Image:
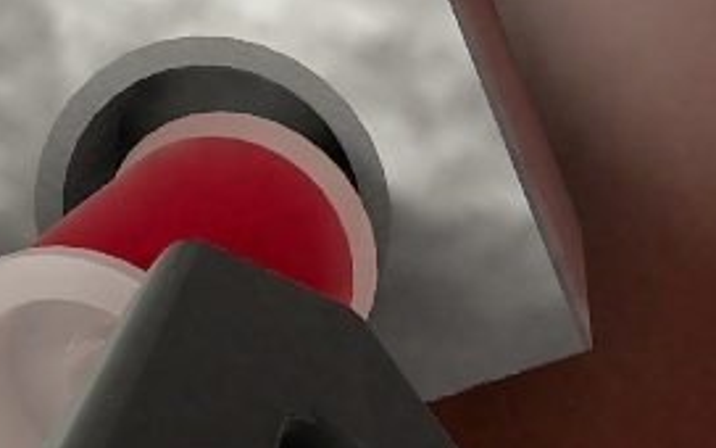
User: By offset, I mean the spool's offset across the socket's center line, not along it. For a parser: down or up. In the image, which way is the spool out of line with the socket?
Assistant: down

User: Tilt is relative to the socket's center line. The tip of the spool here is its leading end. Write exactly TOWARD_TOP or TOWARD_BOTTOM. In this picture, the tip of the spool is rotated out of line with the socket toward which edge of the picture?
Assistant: TOWARD_TOP

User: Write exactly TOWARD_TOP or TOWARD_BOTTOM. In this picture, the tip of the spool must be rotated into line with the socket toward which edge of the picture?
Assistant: TOWARD_BOTTOM

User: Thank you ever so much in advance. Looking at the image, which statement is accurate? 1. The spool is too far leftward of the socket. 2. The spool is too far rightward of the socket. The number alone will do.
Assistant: 2

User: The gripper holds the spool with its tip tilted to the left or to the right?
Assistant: The tip is tilted to the right.

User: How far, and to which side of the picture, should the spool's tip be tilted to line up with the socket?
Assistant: 11° to the left
